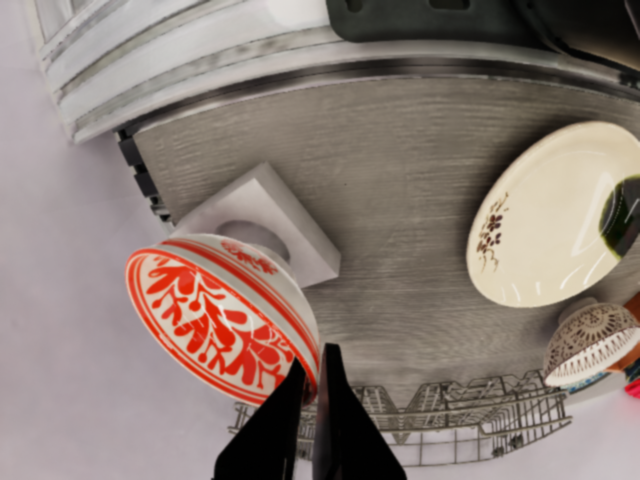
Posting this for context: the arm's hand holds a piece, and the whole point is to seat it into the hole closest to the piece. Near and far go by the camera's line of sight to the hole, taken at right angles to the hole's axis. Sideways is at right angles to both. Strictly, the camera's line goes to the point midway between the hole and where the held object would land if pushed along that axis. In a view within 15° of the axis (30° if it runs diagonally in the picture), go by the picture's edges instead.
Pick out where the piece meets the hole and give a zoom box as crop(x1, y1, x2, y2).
crop(130, 170, 380, 420)
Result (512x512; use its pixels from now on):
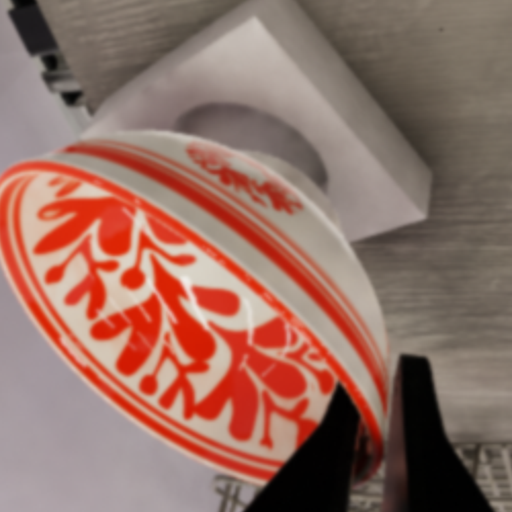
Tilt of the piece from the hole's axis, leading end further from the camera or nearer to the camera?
Further
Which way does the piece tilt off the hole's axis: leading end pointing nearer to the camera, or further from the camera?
Further
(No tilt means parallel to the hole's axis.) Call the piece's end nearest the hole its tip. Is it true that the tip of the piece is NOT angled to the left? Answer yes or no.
yes
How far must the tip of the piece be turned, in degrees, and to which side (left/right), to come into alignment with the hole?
14 degrees, left
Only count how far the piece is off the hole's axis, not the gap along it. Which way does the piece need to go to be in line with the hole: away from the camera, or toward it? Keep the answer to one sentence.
It needs to go toward the camera.
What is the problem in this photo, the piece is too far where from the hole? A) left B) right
B
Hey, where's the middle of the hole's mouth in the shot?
[245, 169]
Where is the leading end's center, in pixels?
[271, 216]
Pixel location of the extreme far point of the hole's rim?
[228, 216]
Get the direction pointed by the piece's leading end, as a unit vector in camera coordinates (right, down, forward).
[0.34, -0.51, 0.79]
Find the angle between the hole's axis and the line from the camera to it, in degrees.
50 degrees
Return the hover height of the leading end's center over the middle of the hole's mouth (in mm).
11 mm
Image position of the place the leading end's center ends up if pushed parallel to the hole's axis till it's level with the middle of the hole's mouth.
[281, 190]
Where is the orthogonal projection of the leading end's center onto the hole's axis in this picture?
[233, 196]
